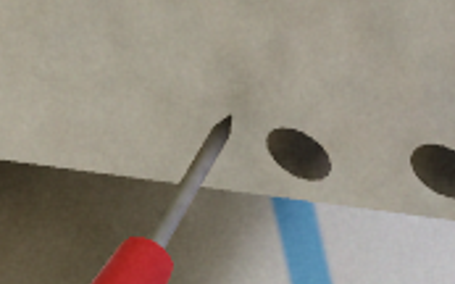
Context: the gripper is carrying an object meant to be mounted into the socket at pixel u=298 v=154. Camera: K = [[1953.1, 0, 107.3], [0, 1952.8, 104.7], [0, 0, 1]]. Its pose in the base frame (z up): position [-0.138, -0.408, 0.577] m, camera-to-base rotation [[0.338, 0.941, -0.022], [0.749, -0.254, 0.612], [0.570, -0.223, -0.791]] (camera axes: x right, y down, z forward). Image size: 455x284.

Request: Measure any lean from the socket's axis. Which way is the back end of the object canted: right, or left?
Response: It's canted right.
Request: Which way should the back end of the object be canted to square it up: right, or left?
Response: It should be canted left.
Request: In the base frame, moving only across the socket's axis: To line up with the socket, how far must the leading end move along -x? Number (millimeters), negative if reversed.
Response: -6.4
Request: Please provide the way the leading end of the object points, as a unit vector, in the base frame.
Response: [-0.46, 0.87, -0.15]
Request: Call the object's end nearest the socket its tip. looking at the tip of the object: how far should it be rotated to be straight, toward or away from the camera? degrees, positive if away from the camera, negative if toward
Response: -8°
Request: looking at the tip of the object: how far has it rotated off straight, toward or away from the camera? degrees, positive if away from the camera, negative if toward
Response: +8°
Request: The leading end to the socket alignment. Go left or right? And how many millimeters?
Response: Right, 8.1 mm
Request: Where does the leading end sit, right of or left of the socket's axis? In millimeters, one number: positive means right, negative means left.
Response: -8.1
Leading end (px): (232, 113)
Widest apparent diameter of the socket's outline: 72 px
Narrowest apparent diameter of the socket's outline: 42 px
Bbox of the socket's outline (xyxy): [266, 127, 331, 180]
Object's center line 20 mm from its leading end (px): (155, 242)
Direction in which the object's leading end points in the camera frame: [0.42, -0.63, 0.66]
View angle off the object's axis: 47°
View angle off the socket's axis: 54°
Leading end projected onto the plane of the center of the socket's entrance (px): (232, 112)
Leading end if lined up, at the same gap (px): (298, 155)
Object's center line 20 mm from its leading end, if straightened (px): (136, 248)
